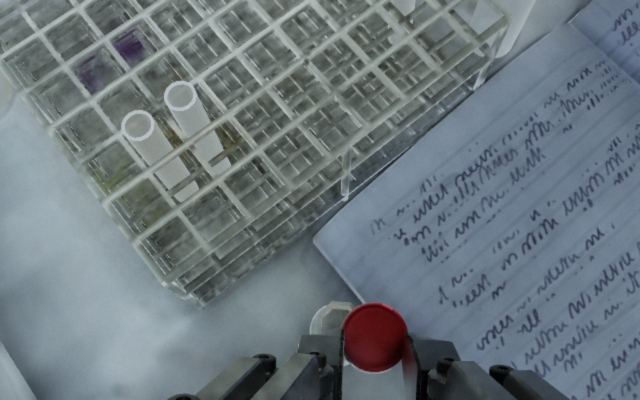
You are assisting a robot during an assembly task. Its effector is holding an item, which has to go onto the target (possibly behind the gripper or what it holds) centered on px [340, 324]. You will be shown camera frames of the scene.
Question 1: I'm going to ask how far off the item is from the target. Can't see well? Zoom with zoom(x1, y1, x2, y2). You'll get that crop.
zoom(290, 230, 460, 400)
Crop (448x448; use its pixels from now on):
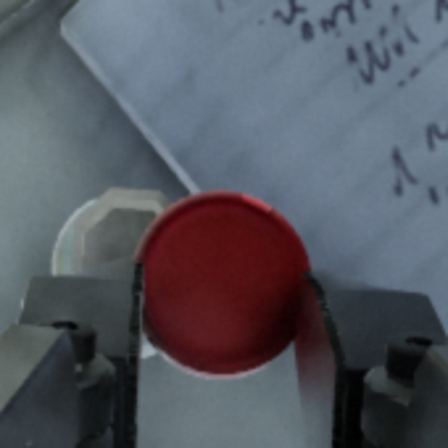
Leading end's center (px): (218, 290)
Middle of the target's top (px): (131, 248)
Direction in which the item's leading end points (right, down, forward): [0.05, 0.30, 0.95]
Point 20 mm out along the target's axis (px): (134, 230)
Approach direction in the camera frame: [0.01, 0.30, 0.95]

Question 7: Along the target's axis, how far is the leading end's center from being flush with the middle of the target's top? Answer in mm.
Can't tell exactly when looking along the axis: probably 0 to 18 mm. A side view would help.
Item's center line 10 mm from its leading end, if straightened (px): (223, 283)
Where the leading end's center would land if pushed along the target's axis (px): (215, 295)

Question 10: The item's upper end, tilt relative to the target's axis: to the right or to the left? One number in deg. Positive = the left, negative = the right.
2

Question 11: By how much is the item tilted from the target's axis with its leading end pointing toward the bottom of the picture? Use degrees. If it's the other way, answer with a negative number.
0

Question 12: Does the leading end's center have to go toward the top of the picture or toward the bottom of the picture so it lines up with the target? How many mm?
Up, 6 mm

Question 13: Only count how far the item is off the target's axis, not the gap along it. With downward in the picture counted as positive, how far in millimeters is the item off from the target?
+6 mm
